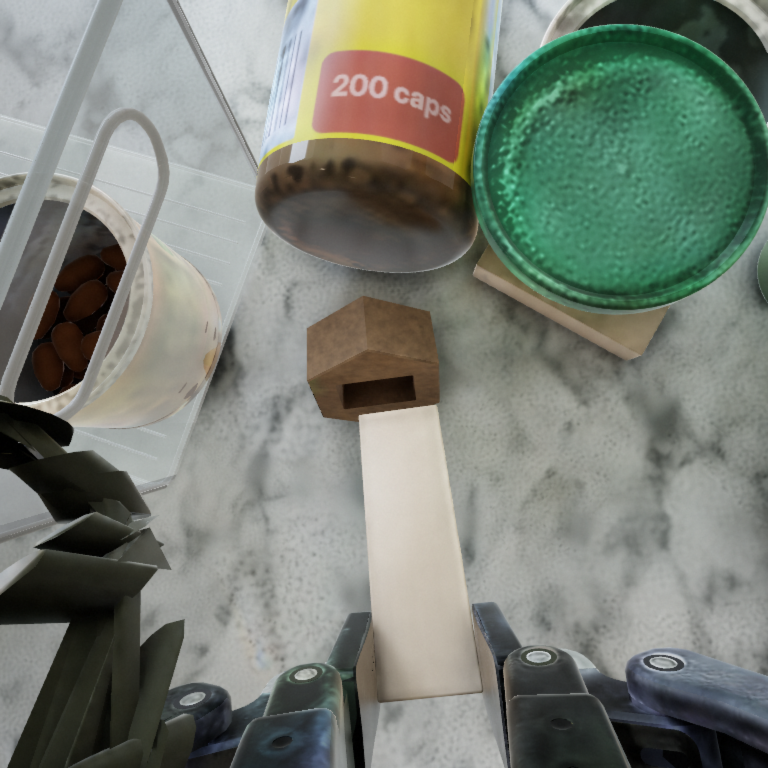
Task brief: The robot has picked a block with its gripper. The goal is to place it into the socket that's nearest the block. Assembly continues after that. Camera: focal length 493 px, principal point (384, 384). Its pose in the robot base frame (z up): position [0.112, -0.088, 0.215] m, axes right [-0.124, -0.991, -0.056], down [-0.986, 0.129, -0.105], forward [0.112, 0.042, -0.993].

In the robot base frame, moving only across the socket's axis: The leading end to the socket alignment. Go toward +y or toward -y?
+y
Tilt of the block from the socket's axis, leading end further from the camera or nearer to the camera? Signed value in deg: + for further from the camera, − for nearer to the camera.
-1
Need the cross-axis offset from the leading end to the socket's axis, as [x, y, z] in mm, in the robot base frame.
[-3.7, 6.9, -7.7]
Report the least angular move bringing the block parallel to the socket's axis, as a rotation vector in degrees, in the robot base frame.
[0, 1, 0]
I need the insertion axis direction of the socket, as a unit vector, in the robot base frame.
[0.90, 0.00, -0.44]
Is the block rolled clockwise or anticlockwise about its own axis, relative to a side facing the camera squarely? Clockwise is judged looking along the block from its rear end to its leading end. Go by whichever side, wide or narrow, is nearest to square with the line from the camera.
anticlockwise
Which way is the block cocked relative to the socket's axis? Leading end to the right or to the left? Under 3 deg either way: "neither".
neither
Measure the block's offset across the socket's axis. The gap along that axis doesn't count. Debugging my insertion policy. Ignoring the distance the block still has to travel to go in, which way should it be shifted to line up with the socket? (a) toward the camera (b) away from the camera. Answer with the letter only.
b
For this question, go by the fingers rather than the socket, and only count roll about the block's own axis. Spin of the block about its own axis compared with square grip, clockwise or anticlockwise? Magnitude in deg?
anticlockwise, 2 deg
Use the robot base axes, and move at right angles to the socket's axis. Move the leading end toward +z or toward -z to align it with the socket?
-z
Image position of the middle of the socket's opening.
(377, 393)
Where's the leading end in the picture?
(399, 419)
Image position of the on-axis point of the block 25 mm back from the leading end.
(408, 494)
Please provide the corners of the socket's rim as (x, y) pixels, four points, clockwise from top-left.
(335, 385), (413, 375), (416, 400), (343, 409)
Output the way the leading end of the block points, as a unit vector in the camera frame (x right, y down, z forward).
[-0.09, -0.85, 0.53]
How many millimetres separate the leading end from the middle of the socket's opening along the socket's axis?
16.3 mm
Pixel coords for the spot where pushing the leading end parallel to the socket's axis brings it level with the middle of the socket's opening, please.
(394, 377)
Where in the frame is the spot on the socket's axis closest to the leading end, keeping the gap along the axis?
(381, 434)
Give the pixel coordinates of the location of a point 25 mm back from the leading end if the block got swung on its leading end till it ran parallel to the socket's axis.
(408, 494)
